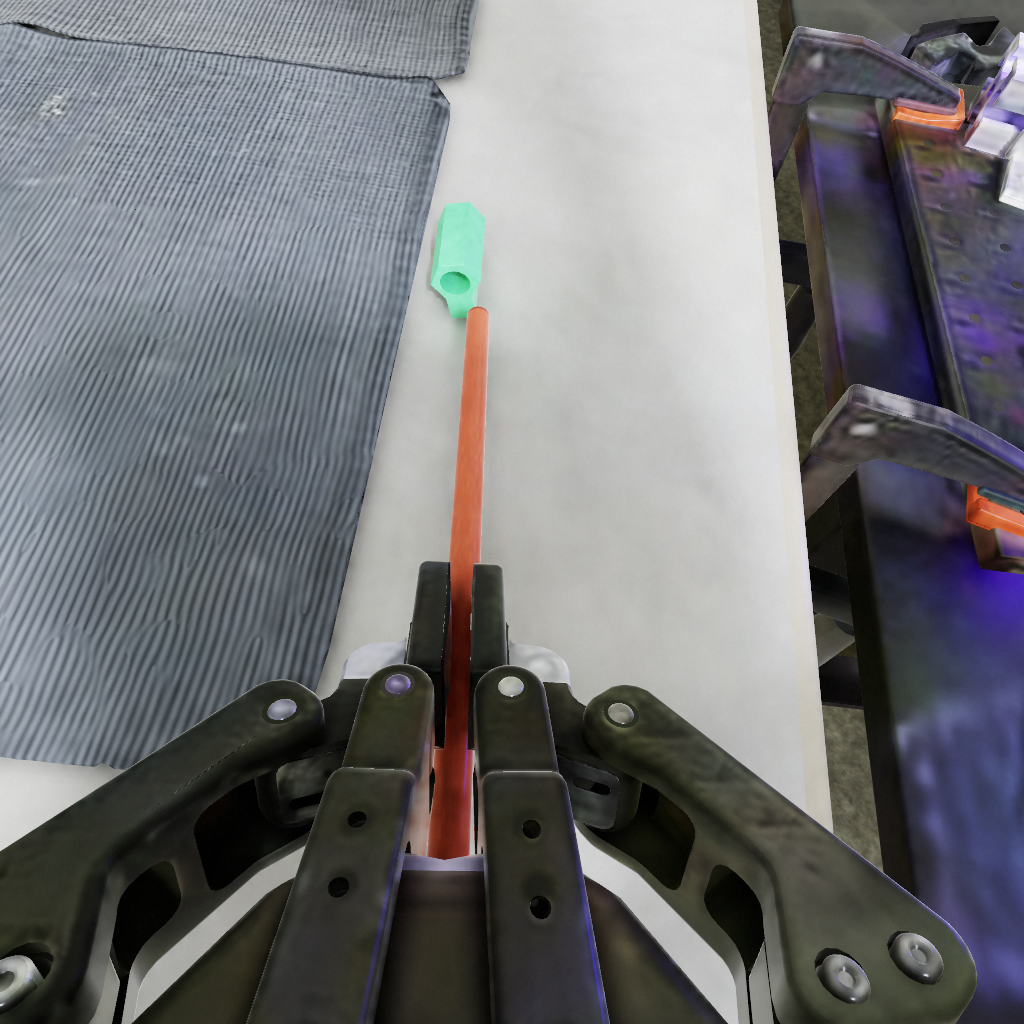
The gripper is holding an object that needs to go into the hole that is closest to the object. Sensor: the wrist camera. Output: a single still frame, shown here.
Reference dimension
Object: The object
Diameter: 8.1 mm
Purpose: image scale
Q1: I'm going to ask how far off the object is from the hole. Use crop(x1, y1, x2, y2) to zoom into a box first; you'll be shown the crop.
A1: crop(380, 190, 580, 390)
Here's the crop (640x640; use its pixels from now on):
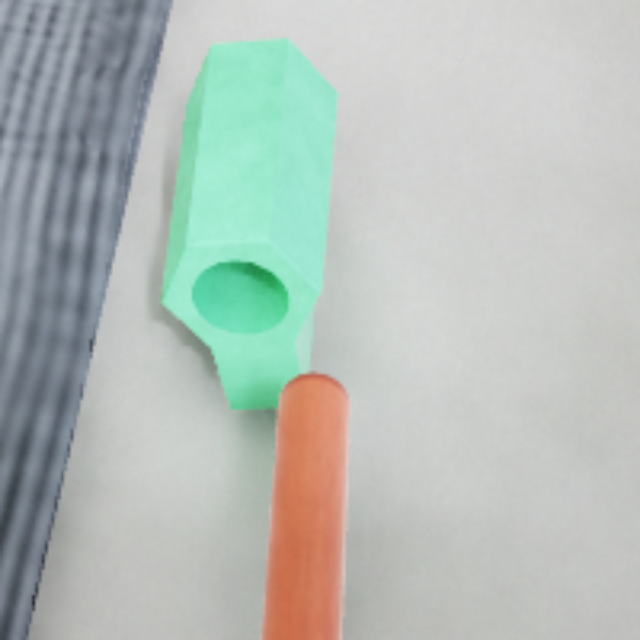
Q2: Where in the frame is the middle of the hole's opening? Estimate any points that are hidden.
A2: [240, 298]
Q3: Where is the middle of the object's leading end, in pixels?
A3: [314, 401]
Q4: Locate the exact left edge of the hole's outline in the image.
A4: [191, 292]
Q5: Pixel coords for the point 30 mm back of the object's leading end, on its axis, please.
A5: [305, 565]
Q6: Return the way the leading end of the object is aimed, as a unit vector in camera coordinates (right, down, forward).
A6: [0.00, -0.76, 0.66]
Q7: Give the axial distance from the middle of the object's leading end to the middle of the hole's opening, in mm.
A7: 22.9 mm
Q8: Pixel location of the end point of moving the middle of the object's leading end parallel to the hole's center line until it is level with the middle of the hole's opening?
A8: [326, 253]
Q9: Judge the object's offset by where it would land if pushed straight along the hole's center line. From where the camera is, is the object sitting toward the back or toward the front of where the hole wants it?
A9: front
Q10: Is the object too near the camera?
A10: Yes
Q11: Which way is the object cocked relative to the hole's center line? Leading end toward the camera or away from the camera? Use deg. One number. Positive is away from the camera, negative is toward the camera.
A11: 14
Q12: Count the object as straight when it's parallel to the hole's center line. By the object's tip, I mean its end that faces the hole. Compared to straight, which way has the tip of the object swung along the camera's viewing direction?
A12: Away from the camera
